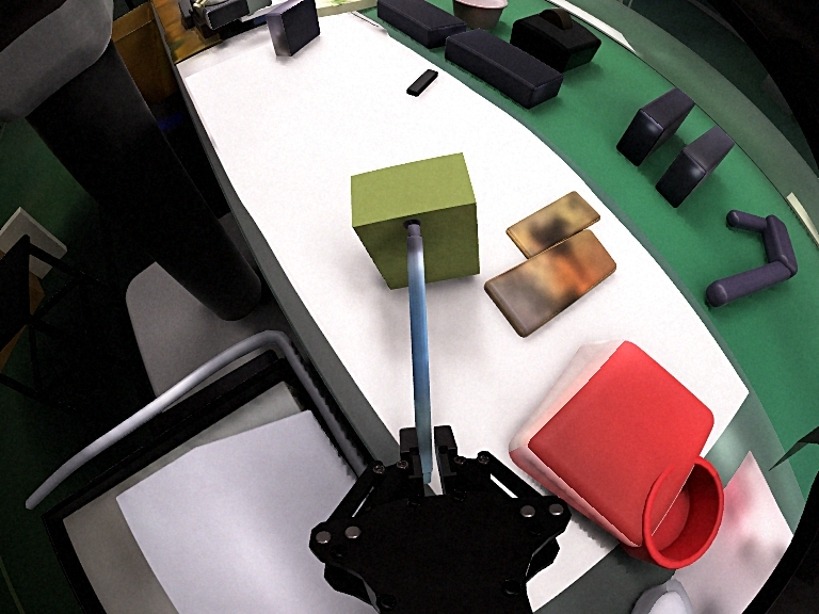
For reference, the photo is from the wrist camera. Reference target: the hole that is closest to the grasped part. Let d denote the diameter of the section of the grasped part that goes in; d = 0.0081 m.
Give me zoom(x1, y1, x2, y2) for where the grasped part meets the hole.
zoom(370, 190, 480, 300)
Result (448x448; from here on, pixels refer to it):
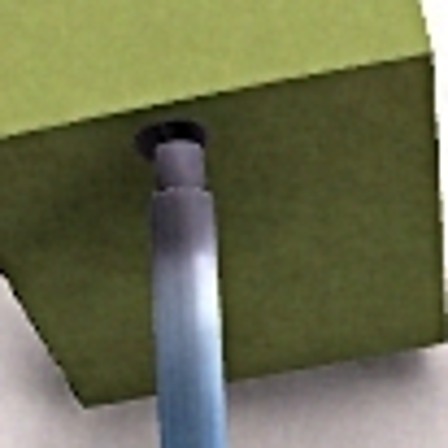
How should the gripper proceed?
Tilt the grasped part's rear end 5° right and 19° toward the camera, pivoting on its leading end. Shift the grasped part 0.7 mm left and 2.7 mm away from the camera. Then guide it straight in.
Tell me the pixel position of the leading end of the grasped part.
[178, 147]
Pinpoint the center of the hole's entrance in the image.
[172, 141]
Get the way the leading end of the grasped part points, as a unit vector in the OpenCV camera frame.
[-0.05, -1.00, 0.05]
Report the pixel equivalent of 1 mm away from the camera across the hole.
4.5
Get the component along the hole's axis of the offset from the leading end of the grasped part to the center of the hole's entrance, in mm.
2.9 mm
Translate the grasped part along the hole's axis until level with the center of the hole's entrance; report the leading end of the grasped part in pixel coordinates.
[175, 128]
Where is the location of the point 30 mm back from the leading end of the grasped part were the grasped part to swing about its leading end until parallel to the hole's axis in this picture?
[208, 362]
